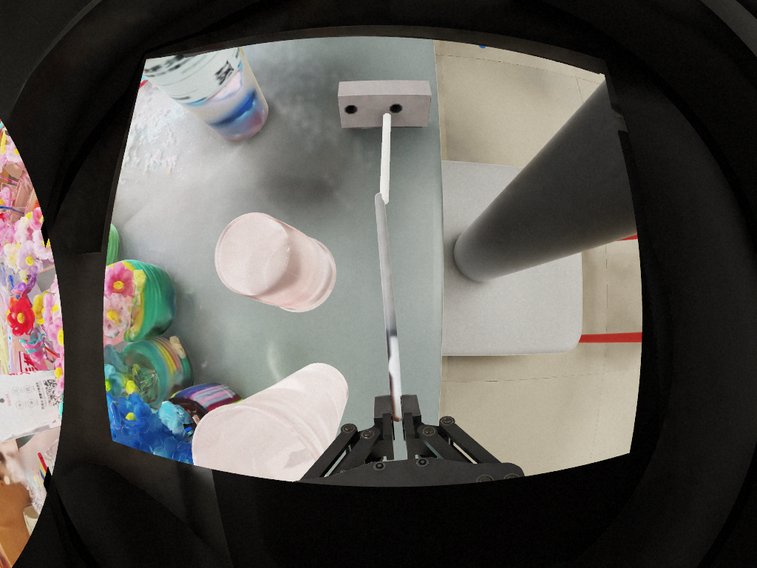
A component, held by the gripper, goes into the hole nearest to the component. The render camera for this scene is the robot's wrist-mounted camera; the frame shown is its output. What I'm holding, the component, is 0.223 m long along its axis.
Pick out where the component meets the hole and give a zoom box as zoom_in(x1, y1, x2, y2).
zoom_in(340, 60, 440, 160)
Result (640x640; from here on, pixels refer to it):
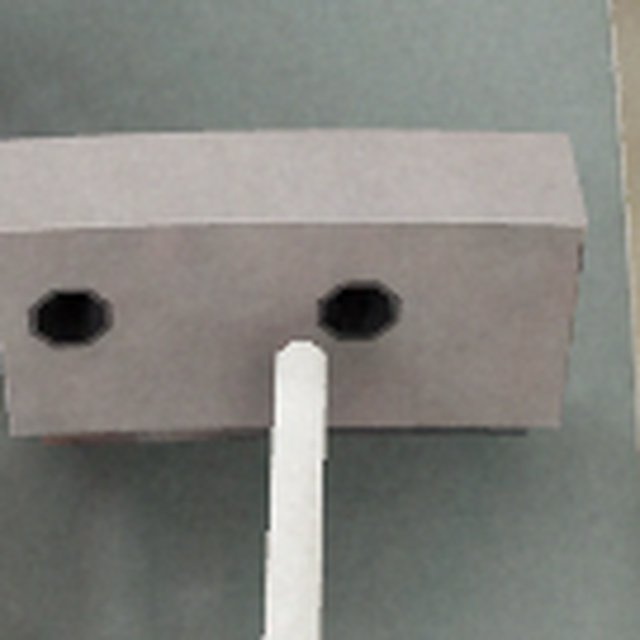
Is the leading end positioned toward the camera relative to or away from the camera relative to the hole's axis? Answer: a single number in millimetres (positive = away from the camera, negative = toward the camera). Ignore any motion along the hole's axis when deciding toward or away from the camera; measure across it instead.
3.5
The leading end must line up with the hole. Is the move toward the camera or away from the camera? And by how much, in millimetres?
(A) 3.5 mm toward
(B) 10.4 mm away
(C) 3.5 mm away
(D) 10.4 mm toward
A
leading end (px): [300, 350]
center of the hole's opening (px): [358, 311]
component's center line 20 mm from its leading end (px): [307, 450]
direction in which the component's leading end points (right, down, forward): [-0.03, -0.92, 0.39]
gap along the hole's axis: 2.9 mm
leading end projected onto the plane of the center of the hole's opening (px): [299, 336]
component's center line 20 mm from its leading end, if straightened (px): [306, 452]
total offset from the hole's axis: 8.4 mm
